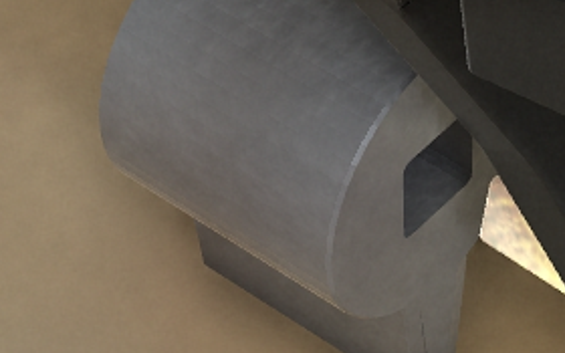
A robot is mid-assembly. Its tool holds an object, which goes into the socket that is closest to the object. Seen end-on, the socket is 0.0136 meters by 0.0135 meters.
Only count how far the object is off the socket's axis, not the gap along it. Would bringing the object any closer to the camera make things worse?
No
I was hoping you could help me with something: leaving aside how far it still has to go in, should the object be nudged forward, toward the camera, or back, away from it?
forward
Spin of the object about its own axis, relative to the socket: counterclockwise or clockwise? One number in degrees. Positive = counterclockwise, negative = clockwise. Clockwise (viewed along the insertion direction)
-13
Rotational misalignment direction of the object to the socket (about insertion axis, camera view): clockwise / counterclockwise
clockwise
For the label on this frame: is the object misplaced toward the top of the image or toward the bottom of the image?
Top
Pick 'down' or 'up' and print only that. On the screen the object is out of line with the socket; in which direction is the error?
up
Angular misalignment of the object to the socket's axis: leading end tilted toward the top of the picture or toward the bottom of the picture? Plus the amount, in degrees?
1 degree up
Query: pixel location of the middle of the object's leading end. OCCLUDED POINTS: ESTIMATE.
(503, 194)
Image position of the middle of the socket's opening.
(438, 173)
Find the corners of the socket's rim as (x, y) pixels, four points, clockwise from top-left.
(403, 165), (472, 105), (472, 181), (403, 241)
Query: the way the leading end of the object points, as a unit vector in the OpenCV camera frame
[-0.75, -0.46, 0.47]
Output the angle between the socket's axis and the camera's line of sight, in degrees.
64
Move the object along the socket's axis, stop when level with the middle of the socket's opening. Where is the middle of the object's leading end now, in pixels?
(461, 170)
